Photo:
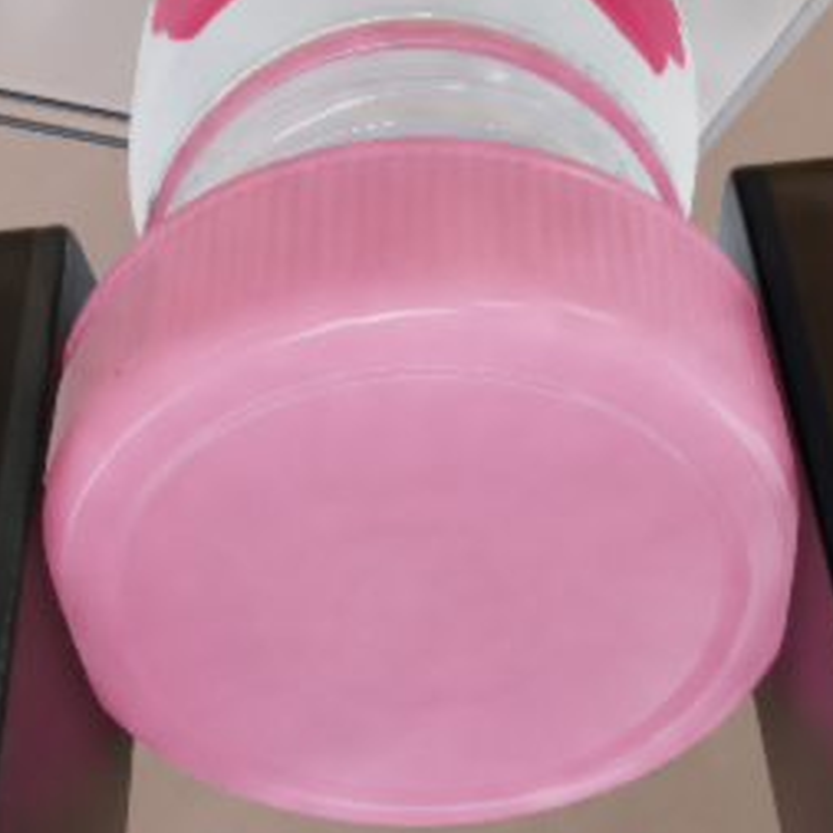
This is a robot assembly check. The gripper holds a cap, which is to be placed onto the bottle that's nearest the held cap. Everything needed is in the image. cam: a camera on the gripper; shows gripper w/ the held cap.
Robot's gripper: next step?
Tilt the cap's back end 15 degrees towards the camera, pivoting on its leading end. Then guide it straight on.

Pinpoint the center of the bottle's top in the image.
(415, 379)

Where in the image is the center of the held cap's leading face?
(416, 460)

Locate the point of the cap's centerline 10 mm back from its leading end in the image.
(421, 589)

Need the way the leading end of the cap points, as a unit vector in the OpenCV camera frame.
[0.01, -0.67, 0.75]

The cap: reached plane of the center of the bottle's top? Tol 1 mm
no

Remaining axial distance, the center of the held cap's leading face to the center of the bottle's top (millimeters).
13 mm

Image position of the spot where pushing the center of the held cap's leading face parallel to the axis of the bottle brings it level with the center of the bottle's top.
(413, 374)

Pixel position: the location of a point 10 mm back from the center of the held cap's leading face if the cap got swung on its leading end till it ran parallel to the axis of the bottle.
(418, 548)
